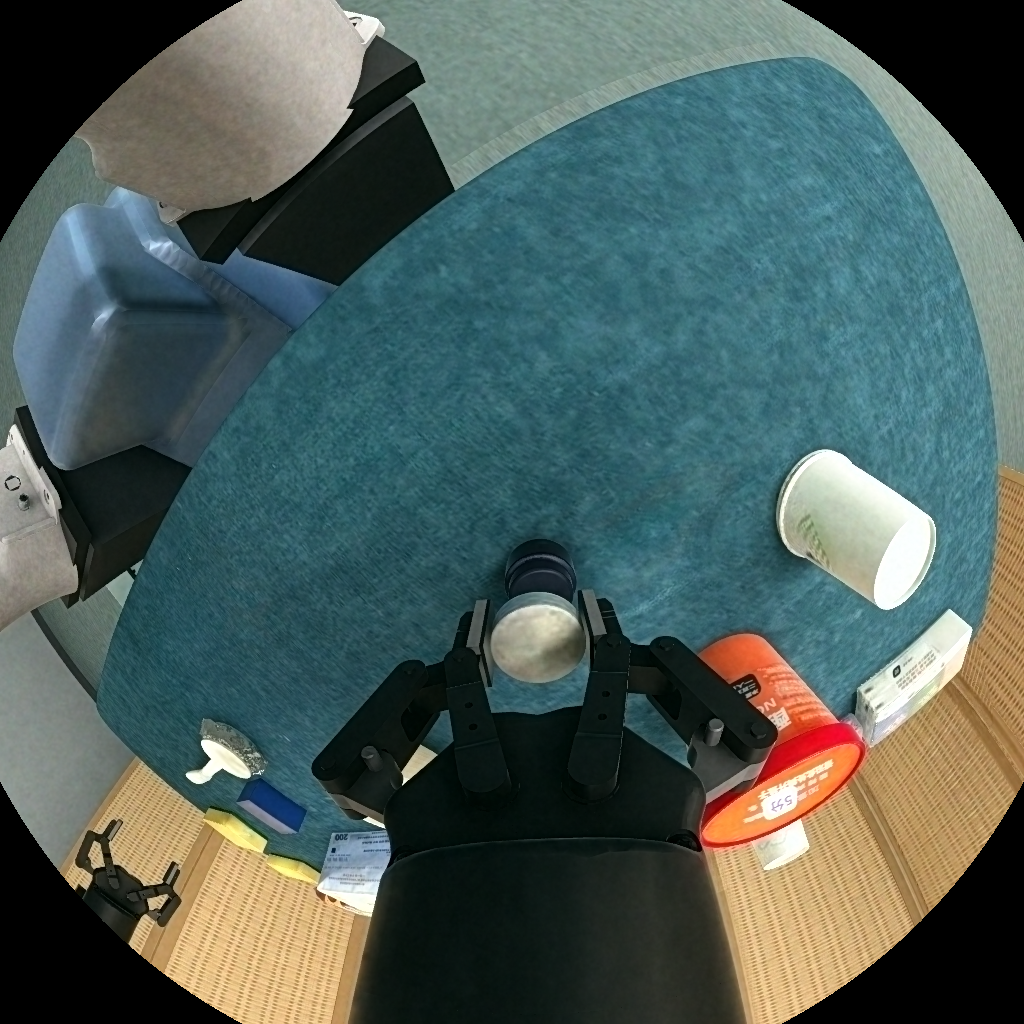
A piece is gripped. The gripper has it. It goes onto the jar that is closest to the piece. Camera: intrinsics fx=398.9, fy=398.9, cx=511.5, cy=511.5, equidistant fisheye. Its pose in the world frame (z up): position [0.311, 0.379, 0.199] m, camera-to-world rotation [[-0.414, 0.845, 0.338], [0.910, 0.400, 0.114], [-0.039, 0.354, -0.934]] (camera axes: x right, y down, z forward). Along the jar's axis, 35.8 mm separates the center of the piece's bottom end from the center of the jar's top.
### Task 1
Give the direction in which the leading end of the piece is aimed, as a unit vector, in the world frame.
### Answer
[0.08, 0.04, -1.00]
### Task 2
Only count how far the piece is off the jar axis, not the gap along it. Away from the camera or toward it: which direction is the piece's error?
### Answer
Toward the camera.
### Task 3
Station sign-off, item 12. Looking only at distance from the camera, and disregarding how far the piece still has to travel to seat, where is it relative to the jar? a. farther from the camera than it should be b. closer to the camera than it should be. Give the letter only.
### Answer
b
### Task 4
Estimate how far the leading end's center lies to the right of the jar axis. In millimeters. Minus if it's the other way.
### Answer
-2
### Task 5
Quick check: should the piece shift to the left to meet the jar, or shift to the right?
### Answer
It should shift to the right.
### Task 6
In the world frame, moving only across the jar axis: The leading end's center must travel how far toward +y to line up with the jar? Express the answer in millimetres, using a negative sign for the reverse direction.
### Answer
5
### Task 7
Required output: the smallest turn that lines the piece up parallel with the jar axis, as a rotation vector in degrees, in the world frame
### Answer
[-2, 5, 0]
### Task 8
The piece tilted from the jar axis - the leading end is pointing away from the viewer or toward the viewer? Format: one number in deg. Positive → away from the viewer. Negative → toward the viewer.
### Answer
5.1
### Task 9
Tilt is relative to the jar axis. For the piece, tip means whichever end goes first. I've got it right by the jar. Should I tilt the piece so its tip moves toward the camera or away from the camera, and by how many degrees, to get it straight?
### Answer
Tip toward the camera, 5.1°
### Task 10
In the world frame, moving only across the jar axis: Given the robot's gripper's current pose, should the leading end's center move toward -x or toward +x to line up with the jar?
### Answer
+x
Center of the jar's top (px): (541, 597)
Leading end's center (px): (537, 631)
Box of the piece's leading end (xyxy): [491, 591, 582, 666]
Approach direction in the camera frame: [0.04, -0.35, 0.93]
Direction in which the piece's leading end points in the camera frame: [0.04, -0.27, 0.96]
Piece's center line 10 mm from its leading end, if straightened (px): (537, 645)
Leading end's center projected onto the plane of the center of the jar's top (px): (536, 588)
